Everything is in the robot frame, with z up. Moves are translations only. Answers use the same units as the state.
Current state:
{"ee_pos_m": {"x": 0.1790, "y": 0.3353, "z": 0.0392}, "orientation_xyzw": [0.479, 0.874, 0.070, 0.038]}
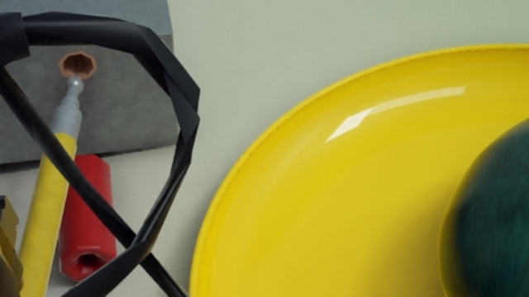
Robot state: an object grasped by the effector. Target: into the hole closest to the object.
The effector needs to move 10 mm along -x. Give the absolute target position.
{"x": 0.1690, "y": 0.3353, "z": 0.0392}

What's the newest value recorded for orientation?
[0.479, 0.874, 0.070, 0.038]
